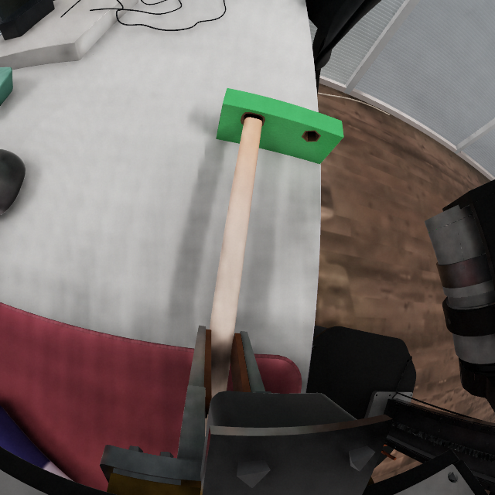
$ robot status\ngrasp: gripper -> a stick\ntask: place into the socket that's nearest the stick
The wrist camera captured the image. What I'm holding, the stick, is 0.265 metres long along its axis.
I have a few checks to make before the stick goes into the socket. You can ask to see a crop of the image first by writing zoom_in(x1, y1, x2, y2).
zoom_in(210, 80, 310, 180)
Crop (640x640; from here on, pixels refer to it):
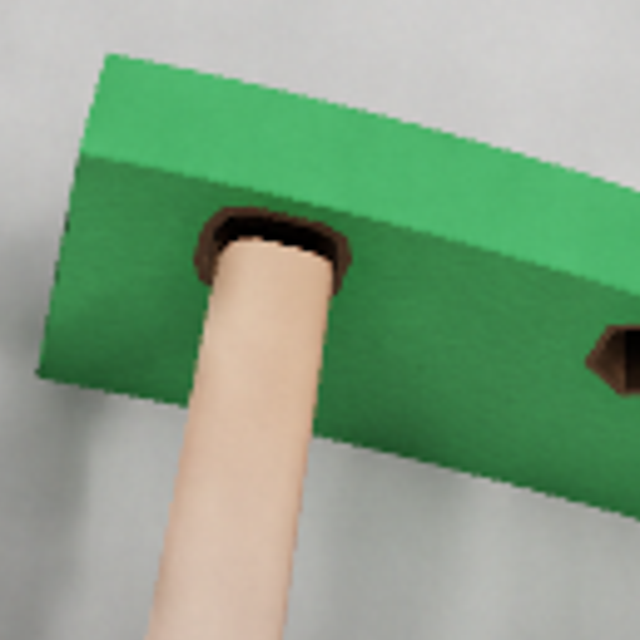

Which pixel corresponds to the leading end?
(273, 278)

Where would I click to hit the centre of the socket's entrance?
(271, 258)

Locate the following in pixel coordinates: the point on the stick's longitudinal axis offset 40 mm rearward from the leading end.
(229, 540)

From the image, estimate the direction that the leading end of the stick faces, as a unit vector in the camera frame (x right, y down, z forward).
[0.12, -0.95, 0.29]

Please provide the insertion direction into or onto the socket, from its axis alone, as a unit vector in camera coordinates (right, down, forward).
[0.11, -0.96, 0.27]

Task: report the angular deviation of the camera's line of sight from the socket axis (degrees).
46°

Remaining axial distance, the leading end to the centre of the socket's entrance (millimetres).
6.0 mm

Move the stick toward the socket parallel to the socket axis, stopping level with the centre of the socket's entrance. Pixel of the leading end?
(278, 243)

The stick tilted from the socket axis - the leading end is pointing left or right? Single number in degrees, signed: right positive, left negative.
1

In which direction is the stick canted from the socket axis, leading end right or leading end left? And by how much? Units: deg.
Right, 1°

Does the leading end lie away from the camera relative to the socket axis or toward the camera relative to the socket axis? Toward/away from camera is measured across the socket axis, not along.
Toward
